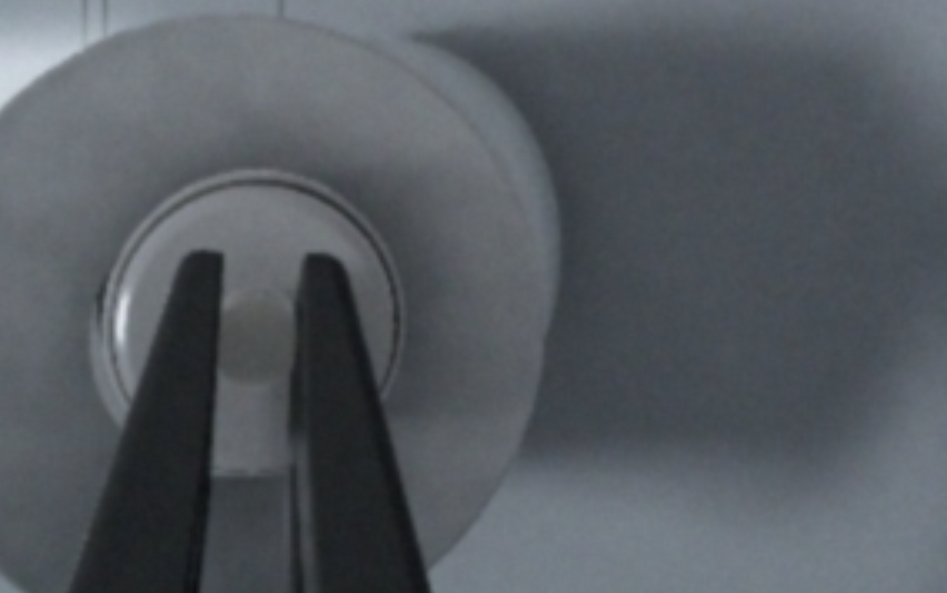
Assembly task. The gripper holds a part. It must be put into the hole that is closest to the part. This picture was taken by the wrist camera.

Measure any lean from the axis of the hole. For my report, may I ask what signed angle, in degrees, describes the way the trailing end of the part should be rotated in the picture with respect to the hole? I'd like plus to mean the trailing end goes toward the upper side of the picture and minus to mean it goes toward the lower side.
-5°
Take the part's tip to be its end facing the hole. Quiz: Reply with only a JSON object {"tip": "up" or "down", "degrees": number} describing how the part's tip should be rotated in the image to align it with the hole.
{"tip": "up", "degrees": 5}
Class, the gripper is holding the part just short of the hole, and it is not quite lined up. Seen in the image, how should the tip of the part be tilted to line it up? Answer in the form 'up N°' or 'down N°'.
up 5°
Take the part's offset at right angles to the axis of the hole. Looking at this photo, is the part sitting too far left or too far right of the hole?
It's sitting too far right.
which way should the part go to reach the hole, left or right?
left
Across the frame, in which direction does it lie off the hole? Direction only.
right
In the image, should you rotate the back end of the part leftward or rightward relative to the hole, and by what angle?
Rightward, 3°
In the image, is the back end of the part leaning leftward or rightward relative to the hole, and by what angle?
Leftward, 3°
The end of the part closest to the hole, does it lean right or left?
It leans right.
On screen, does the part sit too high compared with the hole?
Yes
